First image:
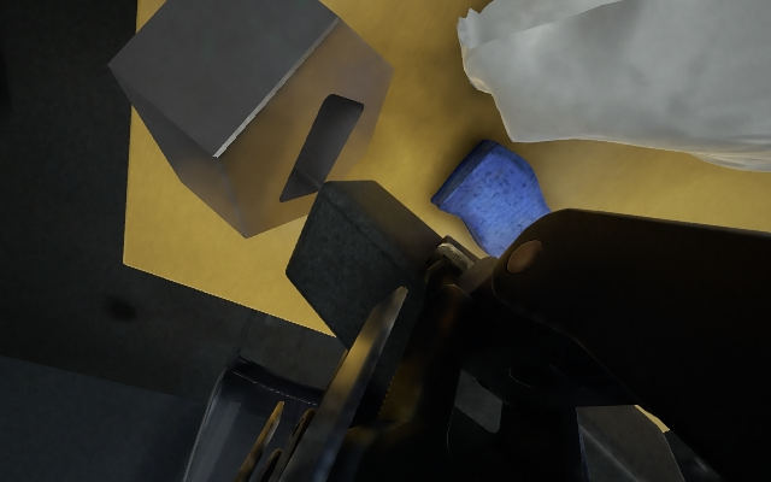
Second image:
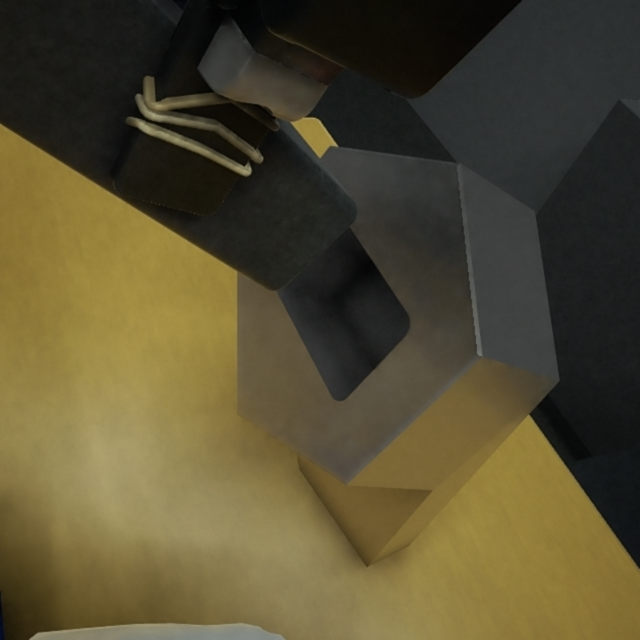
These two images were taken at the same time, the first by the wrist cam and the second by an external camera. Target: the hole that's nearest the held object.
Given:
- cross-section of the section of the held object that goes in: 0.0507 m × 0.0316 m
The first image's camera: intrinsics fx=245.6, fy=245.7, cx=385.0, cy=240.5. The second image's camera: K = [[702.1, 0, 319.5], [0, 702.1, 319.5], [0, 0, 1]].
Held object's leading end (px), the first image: (326, 224)
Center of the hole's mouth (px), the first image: (322, 153)
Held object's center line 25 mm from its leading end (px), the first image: (364, 264)
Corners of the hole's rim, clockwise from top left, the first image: (328, 90), (366, 104), (318, 192), (276, 204)
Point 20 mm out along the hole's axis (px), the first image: (355, 181)
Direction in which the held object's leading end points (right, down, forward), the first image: [-0.69, -0.66, 0.29]
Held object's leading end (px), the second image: (280, 200)
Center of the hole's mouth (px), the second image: (335, 301)
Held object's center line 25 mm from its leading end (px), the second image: (224, 154)
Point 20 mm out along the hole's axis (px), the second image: (285, 285)
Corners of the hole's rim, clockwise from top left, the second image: (334, 204), (416, 326), (337, 407), (271, 281)
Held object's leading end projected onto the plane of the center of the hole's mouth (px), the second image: (338, 226)
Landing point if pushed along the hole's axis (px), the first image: (286, 190)

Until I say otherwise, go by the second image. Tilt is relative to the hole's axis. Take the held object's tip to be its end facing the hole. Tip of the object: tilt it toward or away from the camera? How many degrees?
Toward, 10°

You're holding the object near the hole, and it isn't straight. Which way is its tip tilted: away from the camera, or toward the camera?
away

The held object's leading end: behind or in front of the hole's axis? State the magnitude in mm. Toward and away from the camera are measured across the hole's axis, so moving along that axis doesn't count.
10.4 mm behind

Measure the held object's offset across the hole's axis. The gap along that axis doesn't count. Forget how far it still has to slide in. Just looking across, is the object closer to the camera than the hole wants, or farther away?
farther away

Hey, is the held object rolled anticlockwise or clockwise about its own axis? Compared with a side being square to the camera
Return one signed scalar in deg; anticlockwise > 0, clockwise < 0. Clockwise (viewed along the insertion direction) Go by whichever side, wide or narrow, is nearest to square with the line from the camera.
-11

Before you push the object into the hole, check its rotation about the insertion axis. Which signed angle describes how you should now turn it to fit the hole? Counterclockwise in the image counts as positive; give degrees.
-2°

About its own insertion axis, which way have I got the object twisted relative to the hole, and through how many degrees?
Counterclockwise, through 2 degrees.
